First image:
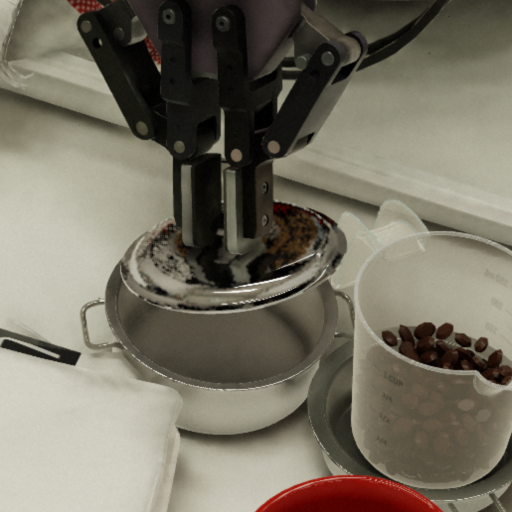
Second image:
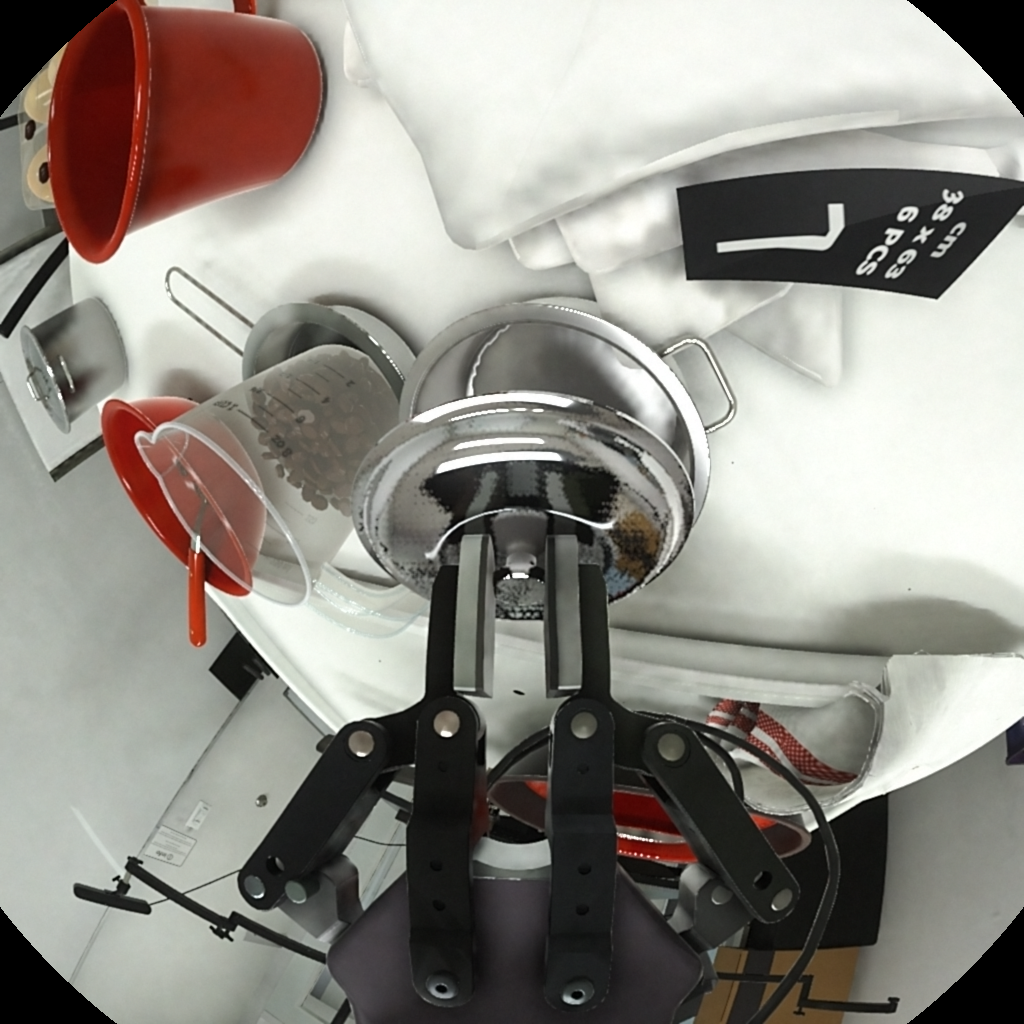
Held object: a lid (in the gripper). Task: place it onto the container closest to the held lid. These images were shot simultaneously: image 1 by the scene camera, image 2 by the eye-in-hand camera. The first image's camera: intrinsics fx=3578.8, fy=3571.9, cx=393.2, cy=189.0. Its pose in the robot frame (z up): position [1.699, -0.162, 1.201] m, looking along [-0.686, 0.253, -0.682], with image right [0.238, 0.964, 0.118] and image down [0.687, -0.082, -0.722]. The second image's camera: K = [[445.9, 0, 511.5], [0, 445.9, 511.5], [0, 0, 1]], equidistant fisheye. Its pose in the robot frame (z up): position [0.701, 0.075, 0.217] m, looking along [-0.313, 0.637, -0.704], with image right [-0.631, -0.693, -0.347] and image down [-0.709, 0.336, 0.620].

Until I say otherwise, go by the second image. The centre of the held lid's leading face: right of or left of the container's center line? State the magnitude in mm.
4.2 mm right
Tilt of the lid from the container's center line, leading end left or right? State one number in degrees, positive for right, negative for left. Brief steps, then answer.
Leading end at (521, 535)
10 mm back along its center line: (521, 564)
If it were straight, that would be at (509, 559)
The difference has a component of 12.9 px right
At about 3.73 px/mm, that's 12.9 / 3.73 = 3.5 mm
Its rear end leans asin(3.5 / 10) = 20° that way, so its leading end points left
Answer: -20
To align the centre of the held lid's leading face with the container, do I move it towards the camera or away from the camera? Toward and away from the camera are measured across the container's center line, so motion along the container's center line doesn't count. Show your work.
The second image: leading end at (521, 535), container at (541, 467)
The first image: leading end at (234, 257), container at (221, 305)
Let g be the gap along the axis, d the offset away from the second image's camera, and s the offset to the right in the second image
s ≈ 4.2 mm
In the second image it looks 19.2 mm out along the axis: 0.62 g + 0.78 d - 0.02 s = 19.2
In the first image it looks 2.7 mm across the axis (right is positive): 0.71 d - 0.71 s = 2.7
Solving: g = 21.0 mm, d = 8.0 mm
Answer: towards
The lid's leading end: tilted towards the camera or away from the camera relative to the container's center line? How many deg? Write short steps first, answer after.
Leading end at (521, 535)
10 mm back along its center line: (521, 564)
If it were straight, that would be at (509, 559)
The difference has a component of 0.7 px away from the camera
At about 2.36 px/mm, that's 0.7 / 2.36 = 0.3 mm
Its rear end leans asin(0.3 / 10) = 2° that way, so its leading end points towards the camera
Answer: 2 deg towards
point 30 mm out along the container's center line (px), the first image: (227, 255)
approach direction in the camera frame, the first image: [-0.12, 0.72, 0.68]
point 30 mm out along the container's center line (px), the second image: (505, 532)
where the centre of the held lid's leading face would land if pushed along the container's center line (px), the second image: (543, 491)
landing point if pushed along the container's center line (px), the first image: (229, 291)
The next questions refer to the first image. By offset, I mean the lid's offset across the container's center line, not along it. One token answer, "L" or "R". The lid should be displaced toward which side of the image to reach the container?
L
